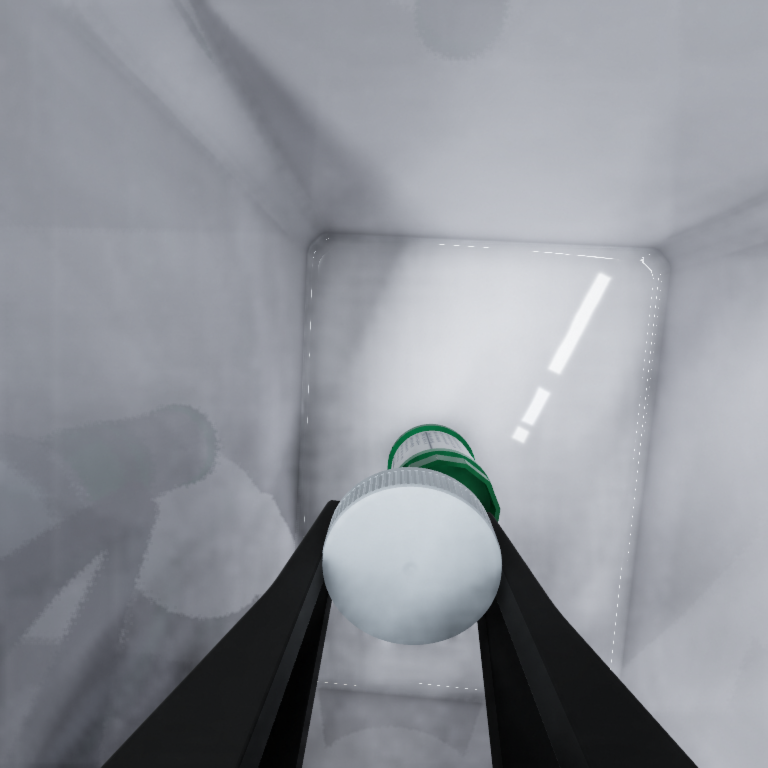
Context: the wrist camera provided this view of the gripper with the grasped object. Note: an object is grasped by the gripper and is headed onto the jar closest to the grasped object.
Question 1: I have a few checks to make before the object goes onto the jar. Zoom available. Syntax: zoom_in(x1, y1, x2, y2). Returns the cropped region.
zoom_in(240, 400, 550, 710)
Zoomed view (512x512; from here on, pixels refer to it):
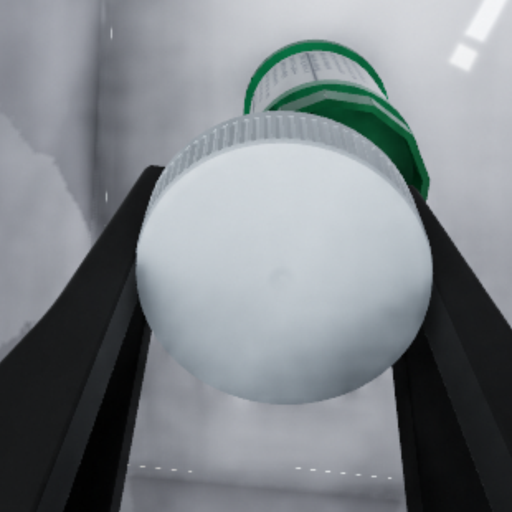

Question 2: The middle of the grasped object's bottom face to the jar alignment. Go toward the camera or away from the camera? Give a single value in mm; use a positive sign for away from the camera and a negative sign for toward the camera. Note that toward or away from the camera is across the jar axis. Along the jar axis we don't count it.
5.3

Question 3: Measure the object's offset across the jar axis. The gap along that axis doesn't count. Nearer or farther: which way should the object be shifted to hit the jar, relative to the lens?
Farther

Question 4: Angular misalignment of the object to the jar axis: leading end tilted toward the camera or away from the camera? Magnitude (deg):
Toward, 6.2°

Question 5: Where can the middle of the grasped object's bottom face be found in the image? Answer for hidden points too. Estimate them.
(280, 238)

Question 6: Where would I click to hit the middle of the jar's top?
(337, 188)

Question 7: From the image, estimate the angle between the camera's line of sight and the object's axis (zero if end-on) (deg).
34.7°

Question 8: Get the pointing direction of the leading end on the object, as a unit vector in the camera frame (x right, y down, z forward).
[0.05, -0.19, 0.98]

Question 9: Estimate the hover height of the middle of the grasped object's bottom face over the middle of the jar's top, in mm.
25.2 mm

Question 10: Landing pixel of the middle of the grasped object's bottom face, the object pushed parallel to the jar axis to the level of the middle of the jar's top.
(277, 170)
